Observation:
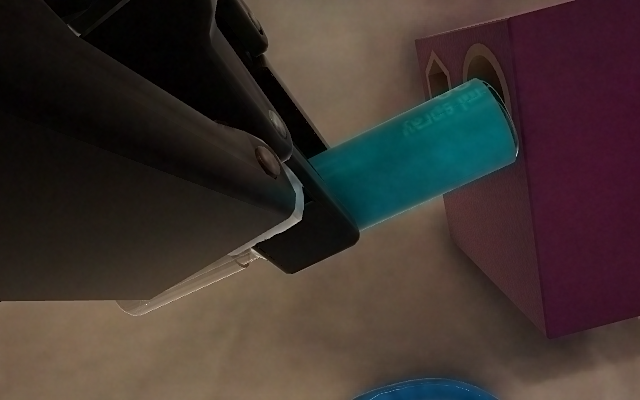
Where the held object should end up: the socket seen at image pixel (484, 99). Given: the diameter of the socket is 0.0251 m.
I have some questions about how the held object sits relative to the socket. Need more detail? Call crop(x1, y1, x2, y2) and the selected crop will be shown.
crop(270, 0, 640, 370)
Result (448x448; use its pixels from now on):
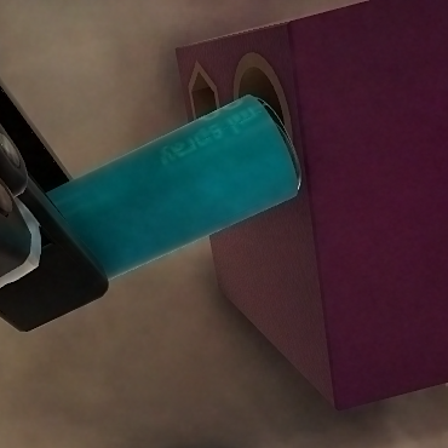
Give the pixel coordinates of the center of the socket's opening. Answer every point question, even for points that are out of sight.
x=260, y=120
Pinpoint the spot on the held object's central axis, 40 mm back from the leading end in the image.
x=104, y=223
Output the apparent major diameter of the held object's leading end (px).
106 px
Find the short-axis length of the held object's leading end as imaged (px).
28 px
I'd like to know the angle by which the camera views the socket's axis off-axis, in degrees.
68°
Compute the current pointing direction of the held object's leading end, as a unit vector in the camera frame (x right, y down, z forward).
[0.89, -0.42, -0.16]
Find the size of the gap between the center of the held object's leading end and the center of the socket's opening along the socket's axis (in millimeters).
3 mm
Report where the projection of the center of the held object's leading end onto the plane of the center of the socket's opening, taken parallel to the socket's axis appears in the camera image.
x=294, y=138
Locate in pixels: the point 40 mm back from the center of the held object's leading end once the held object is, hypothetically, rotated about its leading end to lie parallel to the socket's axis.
x=92, y=191
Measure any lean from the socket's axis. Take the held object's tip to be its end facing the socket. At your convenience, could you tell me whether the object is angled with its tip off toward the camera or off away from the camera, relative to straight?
Toward
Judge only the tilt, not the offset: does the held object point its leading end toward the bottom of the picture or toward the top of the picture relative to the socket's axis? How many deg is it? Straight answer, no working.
Up, 11°
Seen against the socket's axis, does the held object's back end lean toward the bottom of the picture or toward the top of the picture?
Down
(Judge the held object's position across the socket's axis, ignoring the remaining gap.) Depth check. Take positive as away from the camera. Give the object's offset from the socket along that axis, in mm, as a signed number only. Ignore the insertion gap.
-15
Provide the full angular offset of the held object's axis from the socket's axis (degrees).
14°
